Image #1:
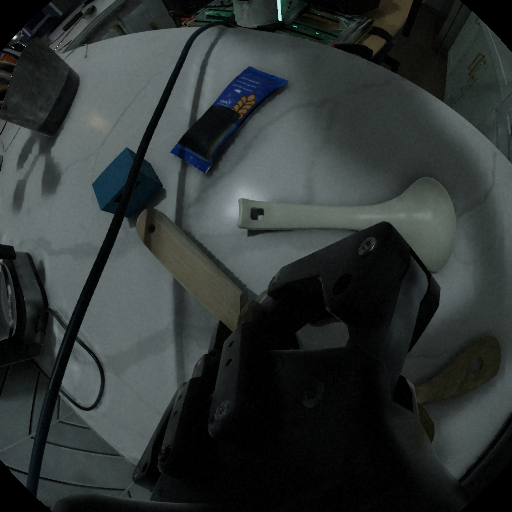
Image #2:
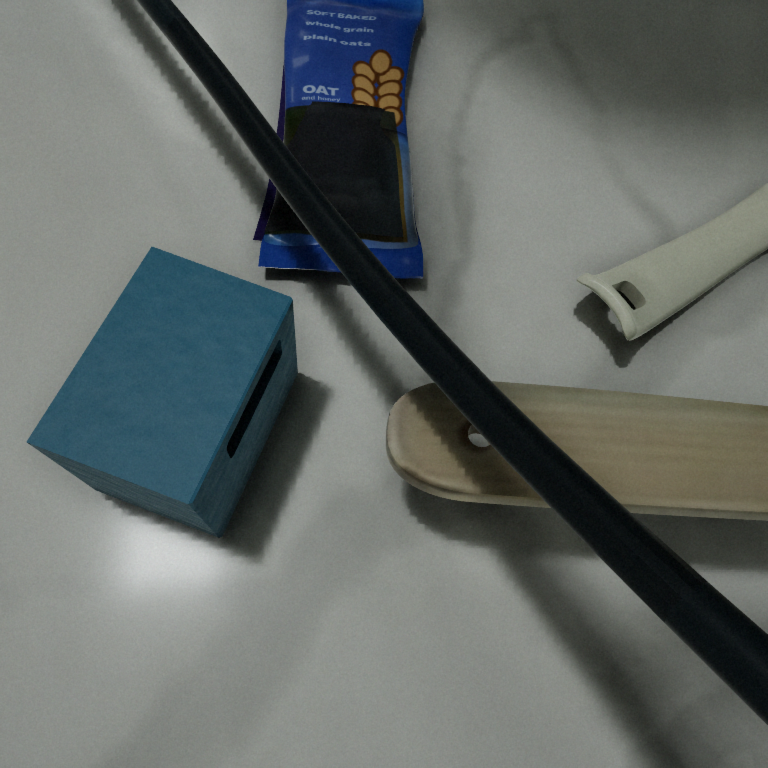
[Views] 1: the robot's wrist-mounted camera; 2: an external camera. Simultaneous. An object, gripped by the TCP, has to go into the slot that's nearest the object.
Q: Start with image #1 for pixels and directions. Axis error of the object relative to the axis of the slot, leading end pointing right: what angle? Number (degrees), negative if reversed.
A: -10
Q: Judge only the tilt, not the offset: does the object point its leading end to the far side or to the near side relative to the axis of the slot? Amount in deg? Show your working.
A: If it were straight, the object would be seen about 59° from end-on
It's seen about 48° from end-on
Its rear end leans 59 - 48 = 11° to the near side, so its leading end points to the far side
Final answer: Far side, 11 degrees
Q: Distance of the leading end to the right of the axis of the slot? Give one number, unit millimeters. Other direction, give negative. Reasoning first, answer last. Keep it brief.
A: Leading end at (142, 215), slot at (127, 192)
Gap along the axis ≈ 30.4 mm
Pushed straight in, it lands at (130, 189)
Its miss has a component of 3.9 px right
Scale that way ≈ 1.11 px/mm
Offset = 3.9 / 1.11 = 3.5 mm
Final answer: 3.5
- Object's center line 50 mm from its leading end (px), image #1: (176, 253)
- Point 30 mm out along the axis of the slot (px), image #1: (139, 217)
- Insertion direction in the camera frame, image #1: [-0.57, -0.81, 0.13]
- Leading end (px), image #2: (386, 432)
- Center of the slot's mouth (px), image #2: (256, 397)
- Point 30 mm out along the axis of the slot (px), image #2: (379, 443)
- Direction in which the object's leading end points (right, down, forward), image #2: [-1.00, -0.09, 0.03]
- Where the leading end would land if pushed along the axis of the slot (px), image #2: (262, 386)
